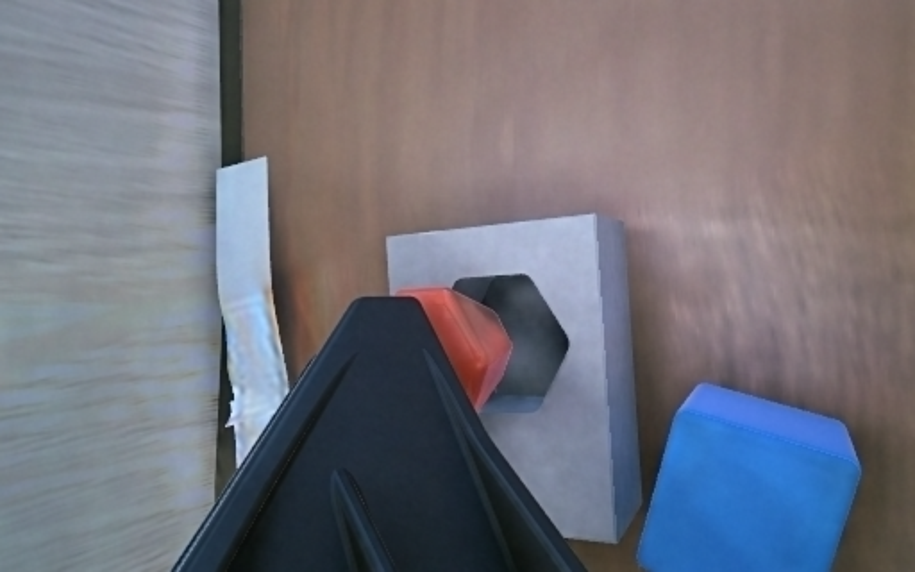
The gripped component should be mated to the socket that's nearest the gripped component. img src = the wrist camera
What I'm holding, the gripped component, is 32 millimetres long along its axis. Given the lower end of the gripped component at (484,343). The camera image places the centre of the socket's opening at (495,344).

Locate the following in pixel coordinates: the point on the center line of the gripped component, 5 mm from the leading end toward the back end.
(466,348)
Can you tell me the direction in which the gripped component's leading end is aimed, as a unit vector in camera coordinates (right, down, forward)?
[0.72, -0.12, 0.68]
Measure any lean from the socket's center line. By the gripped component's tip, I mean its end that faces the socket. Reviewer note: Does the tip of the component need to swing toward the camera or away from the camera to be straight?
The tip needs to swing 21° away from the camera.
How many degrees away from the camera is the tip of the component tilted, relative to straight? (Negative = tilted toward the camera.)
-21°
